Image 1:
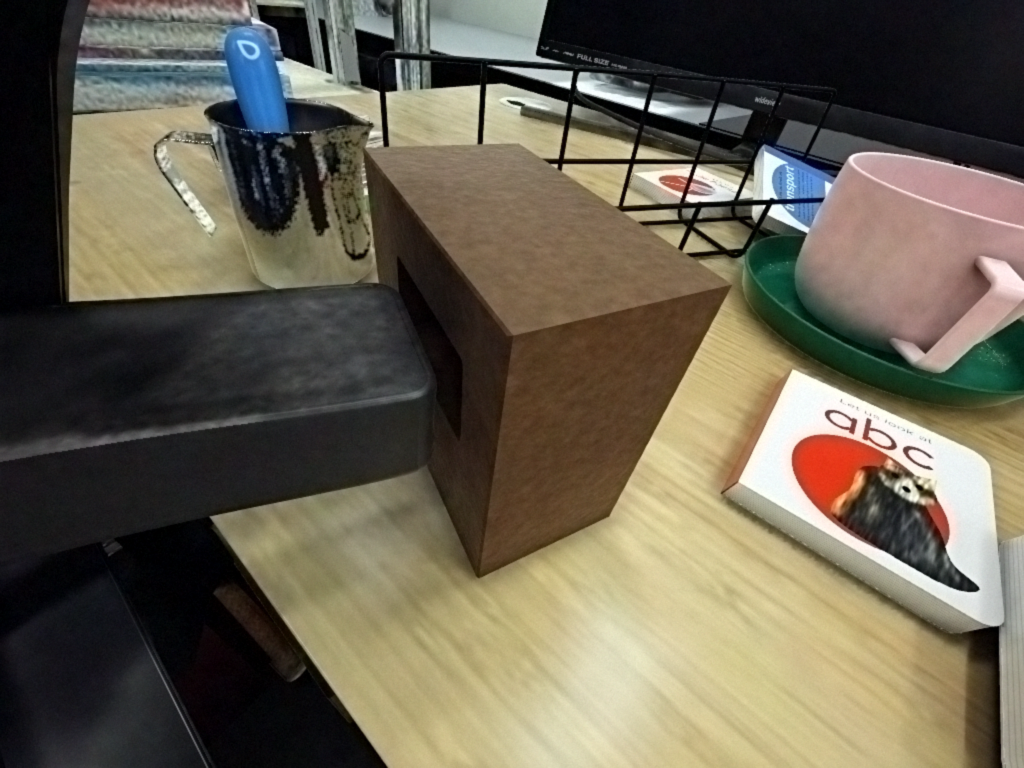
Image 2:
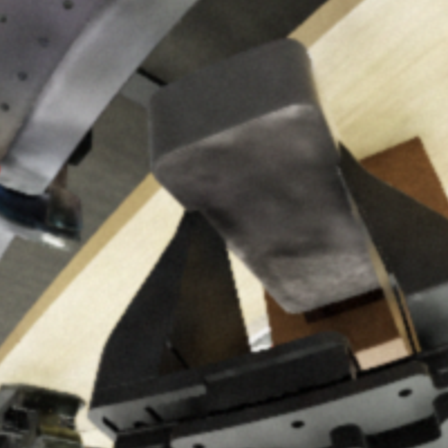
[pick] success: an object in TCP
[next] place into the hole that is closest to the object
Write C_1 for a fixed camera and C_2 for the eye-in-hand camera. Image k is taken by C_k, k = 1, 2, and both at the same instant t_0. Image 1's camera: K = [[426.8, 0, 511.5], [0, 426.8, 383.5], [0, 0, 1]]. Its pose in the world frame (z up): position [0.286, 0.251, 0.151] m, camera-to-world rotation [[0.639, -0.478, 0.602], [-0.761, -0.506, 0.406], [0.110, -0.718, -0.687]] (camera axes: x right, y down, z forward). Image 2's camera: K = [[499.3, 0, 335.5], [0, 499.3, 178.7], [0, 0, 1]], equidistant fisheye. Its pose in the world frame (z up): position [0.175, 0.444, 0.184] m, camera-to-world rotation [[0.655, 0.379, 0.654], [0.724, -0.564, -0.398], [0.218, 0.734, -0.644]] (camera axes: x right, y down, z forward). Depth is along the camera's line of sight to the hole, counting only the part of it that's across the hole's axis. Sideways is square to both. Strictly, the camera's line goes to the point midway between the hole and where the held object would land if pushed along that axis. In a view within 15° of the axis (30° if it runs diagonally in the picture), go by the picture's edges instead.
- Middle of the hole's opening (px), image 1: (425, 342)
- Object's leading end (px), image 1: (418, 368)
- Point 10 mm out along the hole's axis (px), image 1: (392, 350)
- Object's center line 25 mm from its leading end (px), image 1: (325, 380)
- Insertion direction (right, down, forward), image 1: [0.88, -0.25, 0.40]
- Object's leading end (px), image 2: (335, 273)
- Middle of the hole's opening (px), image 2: (352, 278)
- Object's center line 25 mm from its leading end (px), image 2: (321, 251)
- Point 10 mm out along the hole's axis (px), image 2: (345, 270)
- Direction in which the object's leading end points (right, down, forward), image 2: [0.24, 0.54, 0.81]
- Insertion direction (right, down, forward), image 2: [0.33, 0.56, 0.76]
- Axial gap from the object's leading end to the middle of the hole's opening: 4.6 mm
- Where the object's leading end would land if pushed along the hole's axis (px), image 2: (338, 277)
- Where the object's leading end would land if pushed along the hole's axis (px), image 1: (433, 364)
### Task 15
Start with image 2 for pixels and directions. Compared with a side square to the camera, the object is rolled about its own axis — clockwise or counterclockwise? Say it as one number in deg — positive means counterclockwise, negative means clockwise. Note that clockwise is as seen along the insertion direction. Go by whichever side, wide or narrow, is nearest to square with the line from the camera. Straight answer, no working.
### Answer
-16
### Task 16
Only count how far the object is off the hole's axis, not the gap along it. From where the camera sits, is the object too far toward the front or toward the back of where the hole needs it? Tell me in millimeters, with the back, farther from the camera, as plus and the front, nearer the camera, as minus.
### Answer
+5.4 mm
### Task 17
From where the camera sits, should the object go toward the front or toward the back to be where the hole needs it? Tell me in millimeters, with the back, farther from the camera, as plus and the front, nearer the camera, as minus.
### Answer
-5.4 mm
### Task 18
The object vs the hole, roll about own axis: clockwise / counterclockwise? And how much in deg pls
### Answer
1° counterclockwise
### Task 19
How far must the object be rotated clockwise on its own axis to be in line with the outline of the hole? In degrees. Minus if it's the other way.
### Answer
1
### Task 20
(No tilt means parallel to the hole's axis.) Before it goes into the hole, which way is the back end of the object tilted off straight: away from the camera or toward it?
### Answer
The back end is tilted 5° toward the camera.
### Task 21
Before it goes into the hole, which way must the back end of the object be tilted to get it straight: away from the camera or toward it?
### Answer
The back end must be tilted 5° away from the camera.
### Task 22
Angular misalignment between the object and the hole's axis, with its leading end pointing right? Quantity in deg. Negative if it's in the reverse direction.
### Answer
-3
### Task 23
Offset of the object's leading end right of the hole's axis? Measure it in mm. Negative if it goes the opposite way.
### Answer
-4.7
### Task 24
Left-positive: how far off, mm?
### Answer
4.7 mm
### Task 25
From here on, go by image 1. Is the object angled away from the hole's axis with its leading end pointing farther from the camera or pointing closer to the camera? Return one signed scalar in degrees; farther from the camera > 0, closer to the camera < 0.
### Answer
0
